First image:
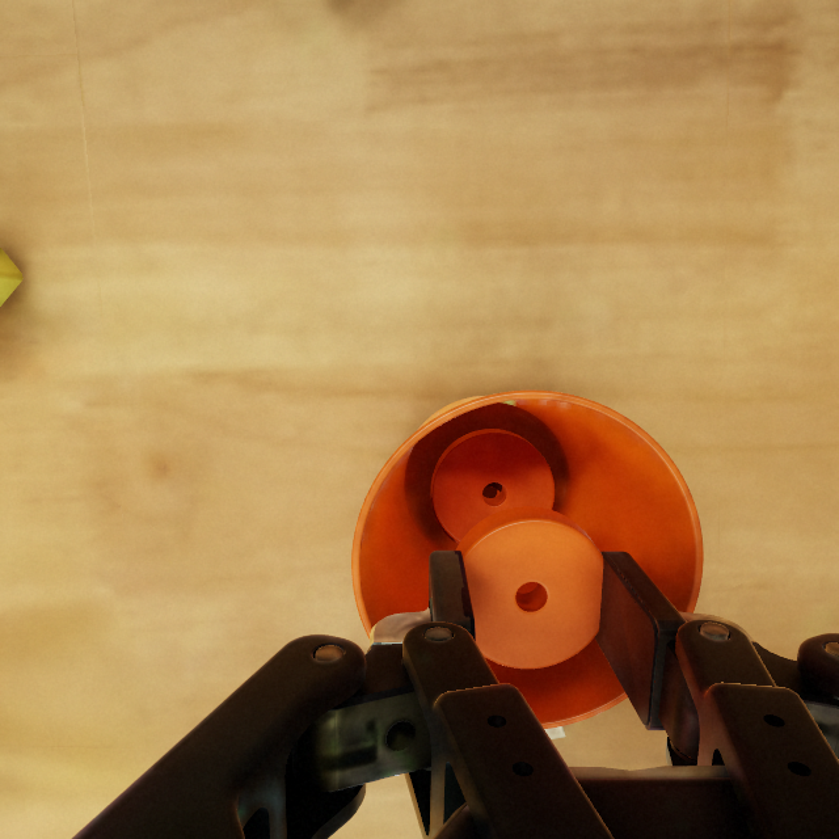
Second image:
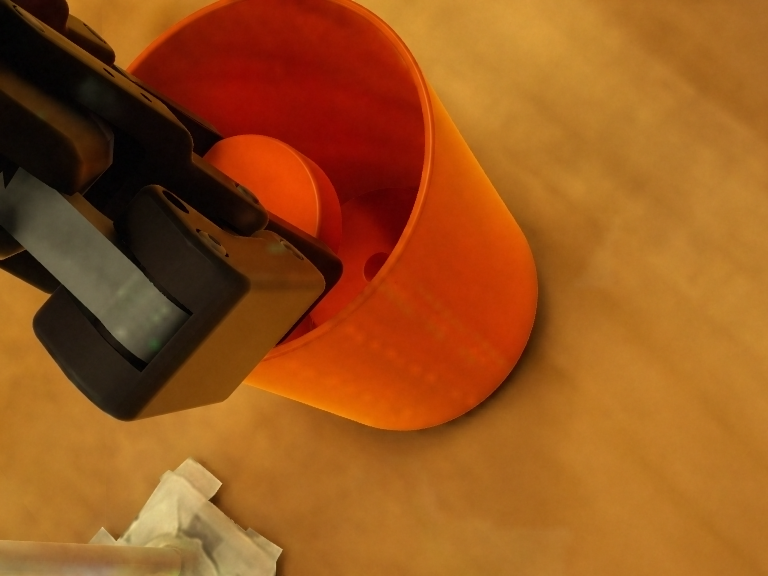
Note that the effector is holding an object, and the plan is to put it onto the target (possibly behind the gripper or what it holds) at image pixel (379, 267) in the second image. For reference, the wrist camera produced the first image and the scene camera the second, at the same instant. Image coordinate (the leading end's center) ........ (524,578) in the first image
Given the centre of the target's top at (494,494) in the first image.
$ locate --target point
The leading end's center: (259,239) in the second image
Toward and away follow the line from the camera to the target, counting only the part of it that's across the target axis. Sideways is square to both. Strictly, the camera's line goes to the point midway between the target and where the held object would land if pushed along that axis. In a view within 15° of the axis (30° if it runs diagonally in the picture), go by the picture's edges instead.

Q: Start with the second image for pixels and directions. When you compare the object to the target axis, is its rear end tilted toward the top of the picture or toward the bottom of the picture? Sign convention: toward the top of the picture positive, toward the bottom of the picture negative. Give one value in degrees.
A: -4
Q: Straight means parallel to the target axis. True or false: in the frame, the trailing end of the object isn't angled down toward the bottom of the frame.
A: False
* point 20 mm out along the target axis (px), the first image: (502,511)
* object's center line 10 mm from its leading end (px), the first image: (531,596)
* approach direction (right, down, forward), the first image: [-0.02, -0.14, 0.99]
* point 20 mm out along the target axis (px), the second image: (339,236)
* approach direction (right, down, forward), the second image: [0.40, 0.31, 0.86]
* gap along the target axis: 43.4 mm
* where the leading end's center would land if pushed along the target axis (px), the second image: (352,308)
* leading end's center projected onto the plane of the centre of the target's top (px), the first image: (500,526)
